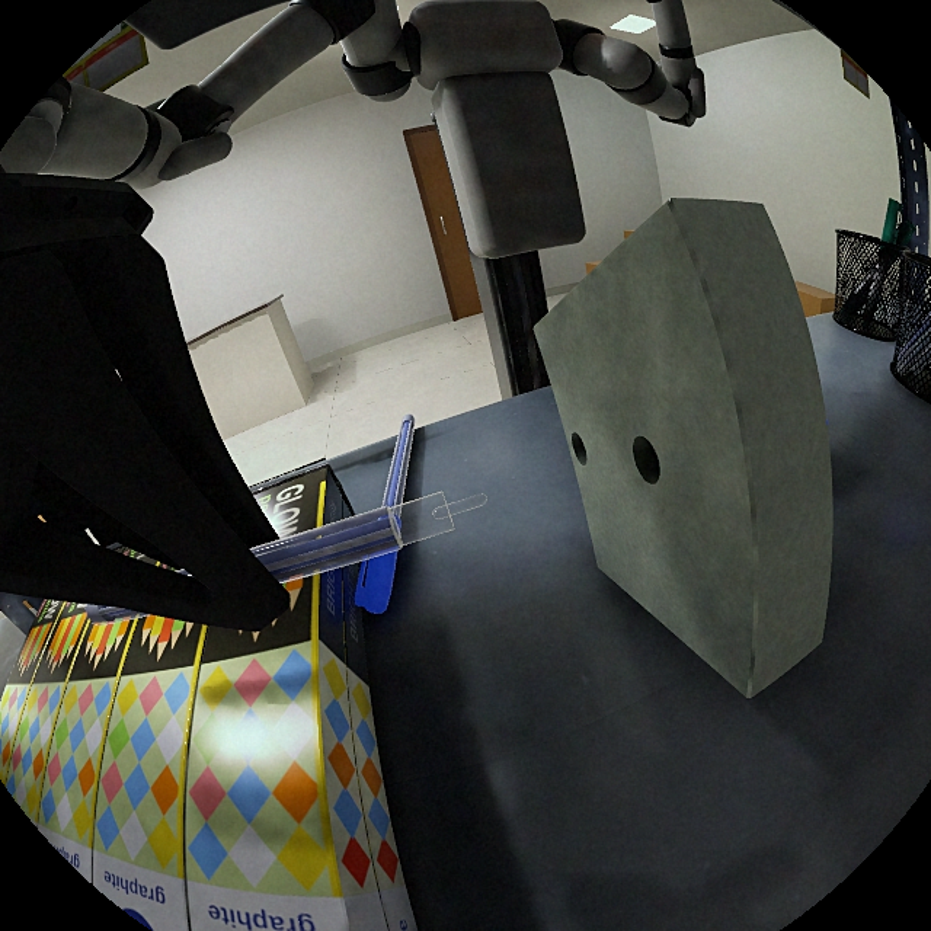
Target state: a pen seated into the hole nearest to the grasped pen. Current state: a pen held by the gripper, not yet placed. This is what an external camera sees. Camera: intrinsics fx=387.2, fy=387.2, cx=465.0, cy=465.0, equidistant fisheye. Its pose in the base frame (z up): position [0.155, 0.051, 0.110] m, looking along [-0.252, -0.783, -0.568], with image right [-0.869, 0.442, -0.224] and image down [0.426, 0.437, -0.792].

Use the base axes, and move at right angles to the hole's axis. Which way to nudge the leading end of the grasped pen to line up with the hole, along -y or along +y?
+y
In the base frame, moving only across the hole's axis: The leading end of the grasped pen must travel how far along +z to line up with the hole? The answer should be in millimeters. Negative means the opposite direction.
-2
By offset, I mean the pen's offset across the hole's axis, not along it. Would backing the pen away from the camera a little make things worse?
Yes
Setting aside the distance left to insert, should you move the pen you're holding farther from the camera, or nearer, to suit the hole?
Nearer
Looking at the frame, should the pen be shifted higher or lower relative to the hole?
Lower
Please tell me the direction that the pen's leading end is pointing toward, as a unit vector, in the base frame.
[-0.97, 0.24, 0.00]
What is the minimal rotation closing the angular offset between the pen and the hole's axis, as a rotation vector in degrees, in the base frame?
[0, 0, -1]
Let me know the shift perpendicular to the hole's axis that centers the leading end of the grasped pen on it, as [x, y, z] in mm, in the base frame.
[0.7, 2.8, -1.7]
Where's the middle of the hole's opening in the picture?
(645, 460)
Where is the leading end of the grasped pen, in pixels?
(486, 497)
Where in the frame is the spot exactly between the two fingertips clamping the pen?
(279, 598)
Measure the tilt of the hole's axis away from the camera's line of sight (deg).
61.8°
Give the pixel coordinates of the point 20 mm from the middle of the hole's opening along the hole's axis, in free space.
(559, 491)
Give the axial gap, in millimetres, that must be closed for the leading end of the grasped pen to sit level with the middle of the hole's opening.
33 mm
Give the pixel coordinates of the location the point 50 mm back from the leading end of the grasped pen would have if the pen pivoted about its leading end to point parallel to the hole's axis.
(257, 567)
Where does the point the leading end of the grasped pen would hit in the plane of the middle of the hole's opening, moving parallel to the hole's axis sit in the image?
(638, 446)
